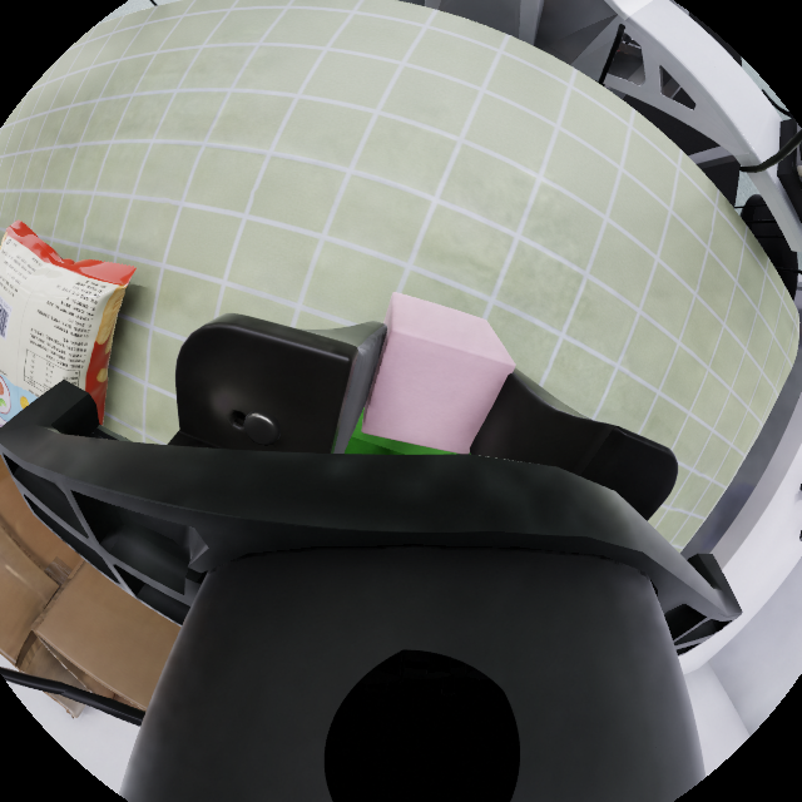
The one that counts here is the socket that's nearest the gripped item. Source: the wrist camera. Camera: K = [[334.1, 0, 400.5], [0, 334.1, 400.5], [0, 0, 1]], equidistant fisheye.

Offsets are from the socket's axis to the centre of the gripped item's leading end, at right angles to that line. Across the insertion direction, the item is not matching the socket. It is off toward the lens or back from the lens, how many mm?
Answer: Toward the lens, 3 mm.
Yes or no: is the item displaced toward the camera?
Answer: Yes
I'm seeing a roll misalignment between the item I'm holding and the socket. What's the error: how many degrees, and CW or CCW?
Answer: 5° CCW
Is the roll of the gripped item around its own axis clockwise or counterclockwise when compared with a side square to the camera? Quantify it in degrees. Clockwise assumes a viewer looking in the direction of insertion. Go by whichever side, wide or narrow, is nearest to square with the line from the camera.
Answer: Counterclockwise, 15 degrees
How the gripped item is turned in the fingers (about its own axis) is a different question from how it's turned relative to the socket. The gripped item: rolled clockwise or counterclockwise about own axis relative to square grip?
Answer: Counterclockwise
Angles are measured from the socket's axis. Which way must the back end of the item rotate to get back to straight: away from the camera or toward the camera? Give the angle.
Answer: Away from the camera, 15°
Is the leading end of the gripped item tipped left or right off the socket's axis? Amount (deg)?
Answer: Right, 1 degree
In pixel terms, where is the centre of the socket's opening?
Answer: [380, 467]
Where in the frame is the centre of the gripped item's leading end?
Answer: [413, 412]
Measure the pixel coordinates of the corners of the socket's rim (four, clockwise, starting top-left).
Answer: [342, 433], [420, 459], [427, 508], [326, 477]
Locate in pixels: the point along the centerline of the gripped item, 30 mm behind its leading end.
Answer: [443, 335]
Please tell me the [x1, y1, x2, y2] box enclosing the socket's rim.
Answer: [326, 433, 427, 508]
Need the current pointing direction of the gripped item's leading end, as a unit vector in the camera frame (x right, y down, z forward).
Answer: [-0.28, 0.79, 0.54]
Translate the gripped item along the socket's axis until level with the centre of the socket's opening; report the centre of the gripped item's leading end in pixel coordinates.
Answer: [387, 474]
